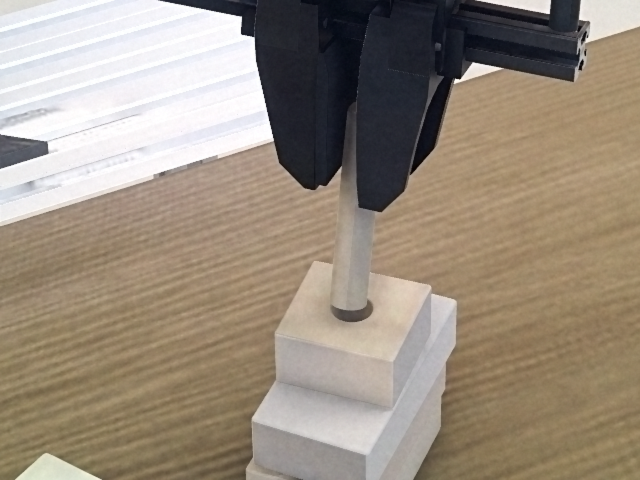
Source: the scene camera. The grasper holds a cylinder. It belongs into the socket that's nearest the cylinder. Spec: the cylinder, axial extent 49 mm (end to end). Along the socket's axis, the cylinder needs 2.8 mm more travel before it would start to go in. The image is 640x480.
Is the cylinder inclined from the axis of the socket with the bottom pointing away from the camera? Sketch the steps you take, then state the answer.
Bottom at (348, 302)
20 mm back along its center line: (355, 224)
If it were straight, that would be at (347, 235)
The difference has a component of 12.9 px away from the camera
At about 2.68 px/mm, that's 12.9 / 2.68 = 4.8 mm
Its upper end leans asin(4.8 / 20) = 14° that way, so its bottom points toward the camera
Final answer: No

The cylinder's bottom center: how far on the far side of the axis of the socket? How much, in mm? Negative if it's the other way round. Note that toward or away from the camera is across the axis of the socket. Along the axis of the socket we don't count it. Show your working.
Bottom at (348, 302), socket at (352, 307)
Gap along the axis ≈ 2.8 mm
Pushed straight in, it lands at (348, 311)
Its miss has a component of 3.7 px toward the camera
Scale that way ≈ 2.73 px/mm
Offset = 3.7 / 2.73 = 1.4 mm
Final answer: -1.4
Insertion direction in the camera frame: [0.01, 0.78, 0.62]
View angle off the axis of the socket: 50 degrees
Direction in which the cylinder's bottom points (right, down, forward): [-0.08, 0.91, 0.41]
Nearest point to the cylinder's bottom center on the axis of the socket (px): (352, 298)
